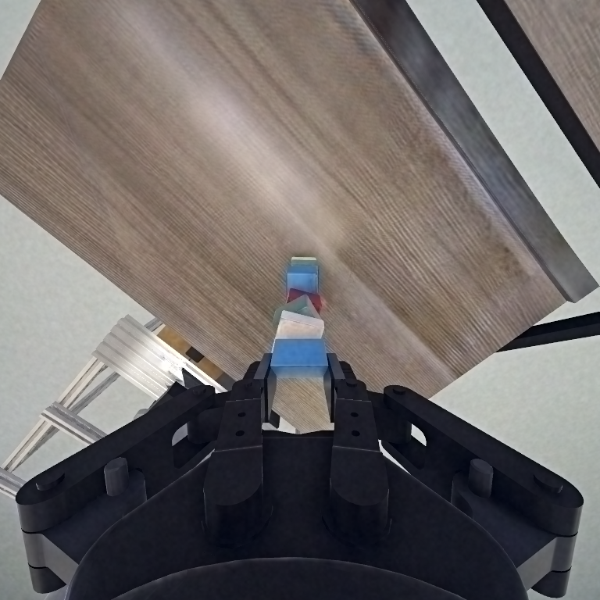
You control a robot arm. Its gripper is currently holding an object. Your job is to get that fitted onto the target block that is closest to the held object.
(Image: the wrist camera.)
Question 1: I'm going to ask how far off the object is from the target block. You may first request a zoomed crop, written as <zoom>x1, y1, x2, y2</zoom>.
<zoom>240, 280, 370, 410</zoom>
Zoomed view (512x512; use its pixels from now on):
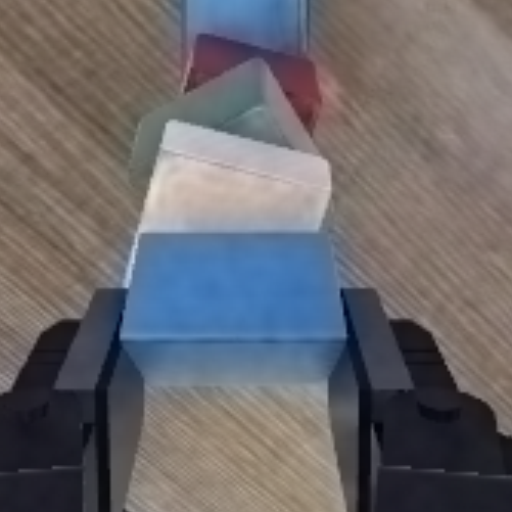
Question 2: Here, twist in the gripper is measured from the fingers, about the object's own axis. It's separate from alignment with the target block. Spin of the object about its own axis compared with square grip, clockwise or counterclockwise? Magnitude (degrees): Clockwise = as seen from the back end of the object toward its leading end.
0°
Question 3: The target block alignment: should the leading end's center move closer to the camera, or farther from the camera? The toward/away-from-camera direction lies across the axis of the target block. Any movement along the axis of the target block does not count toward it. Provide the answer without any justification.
Closer
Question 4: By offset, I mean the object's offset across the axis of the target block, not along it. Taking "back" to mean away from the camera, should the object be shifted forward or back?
forward
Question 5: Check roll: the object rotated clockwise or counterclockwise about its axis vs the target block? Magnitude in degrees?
16° counterclockwise
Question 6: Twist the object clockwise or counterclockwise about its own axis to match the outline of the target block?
Clockwise
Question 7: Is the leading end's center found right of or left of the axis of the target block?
Right
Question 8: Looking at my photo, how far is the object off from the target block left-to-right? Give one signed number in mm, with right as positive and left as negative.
+2.1 mm
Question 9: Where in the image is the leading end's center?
(236, 306)
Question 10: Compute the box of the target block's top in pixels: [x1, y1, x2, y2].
[121, 147, 333, 332]
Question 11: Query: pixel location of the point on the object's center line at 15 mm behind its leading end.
(235, 362)
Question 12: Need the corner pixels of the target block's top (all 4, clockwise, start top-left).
(160, 147), (333, 191), (287, 332), (121, 292)
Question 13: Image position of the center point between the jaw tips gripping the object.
(236, 366)
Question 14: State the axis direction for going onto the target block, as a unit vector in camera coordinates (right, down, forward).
[0.01, -0.32, 0.95]
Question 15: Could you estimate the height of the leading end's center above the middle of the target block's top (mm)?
17.4
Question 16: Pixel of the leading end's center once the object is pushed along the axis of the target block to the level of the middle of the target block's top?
(237, 254)
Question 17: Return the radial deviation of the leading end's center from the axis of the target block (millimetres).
3.0
